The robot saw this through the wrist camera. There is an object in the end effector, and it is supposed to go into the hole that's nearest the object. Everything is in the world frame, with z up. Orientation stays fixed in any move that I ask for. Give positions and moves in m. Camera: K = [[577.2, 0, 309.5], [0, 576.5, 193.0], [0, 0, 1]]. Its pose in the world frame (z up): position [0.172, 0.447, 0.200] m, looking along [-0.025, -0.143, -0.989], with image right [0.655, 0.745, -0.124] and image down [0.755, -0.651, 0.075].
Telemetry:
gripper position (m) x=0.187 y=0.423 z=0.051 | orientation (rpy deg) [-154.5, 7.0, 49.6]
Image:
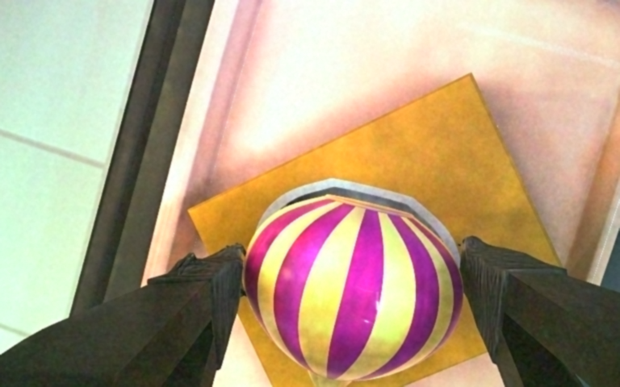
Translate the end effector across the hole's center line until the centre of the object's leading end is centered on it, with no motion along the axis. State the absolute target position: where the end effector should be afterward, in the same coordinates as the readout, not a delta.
x=0.187 y=0.423 z=0.051
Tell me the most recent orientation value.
[-154.5, 7.0, 49.6]
